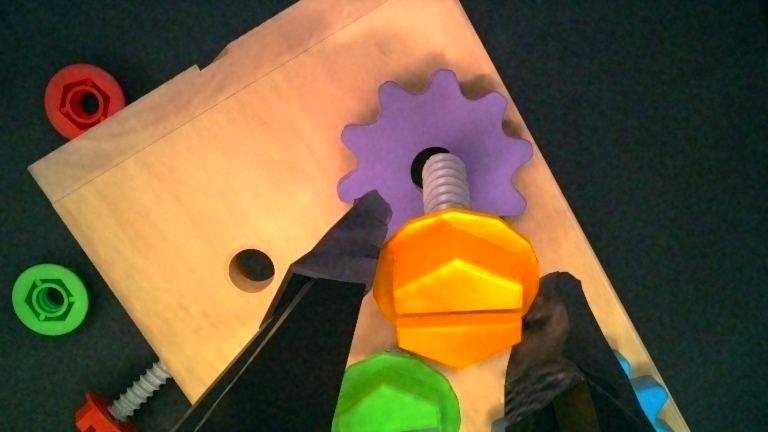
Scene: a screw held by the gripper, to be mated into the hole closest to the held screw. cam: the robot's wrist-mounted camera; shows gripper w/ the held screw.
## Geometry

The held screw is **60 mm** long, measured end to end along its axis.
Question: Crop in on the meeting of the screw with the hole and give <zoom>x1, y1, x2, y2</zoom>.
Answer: <zoom>330, 100, 510, 280</zoom>
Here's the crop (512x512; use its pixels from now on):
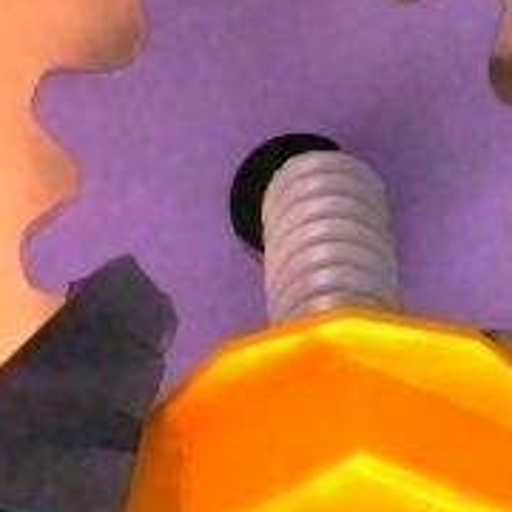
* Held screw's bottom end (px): [325, 200]

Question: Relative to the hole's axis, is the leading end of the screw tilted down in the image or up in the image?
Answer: Up

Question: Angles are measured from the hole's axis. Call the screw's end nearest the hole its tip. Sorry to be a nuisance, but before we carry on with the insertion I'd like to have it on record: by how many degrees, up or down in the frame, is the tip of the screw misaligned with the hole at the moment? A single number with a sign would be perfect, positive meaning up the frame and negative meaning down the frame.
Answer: +21°

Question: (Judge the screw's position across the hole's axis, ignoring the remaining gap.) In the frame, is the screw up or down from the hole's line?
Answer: It's up from the line in the frame.

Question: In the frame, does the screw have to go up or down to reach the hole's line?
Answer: It has to go down in the frame.
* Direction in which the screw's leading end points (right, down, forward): [0.03, -0.54, 0.84]

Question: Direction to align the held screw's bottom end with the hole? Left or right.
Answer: Left

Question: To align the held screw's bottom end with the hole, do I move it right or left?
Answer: Left

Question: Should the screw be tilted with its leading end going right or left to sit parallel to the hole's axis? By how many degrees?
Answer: 3° left

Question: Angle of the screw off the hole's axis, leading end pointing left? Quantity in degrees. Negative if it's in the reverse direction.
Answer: -3

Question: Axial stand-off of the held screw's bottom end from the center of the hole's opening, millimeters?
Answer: Unclear from nearly end-on: roughly 0 to 14 mm. A side view would help.
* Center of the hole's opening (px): [300, 203]
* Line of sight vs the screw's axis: 29°
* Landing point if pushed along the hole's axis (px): [319, 194]
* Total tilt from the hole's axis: 22°
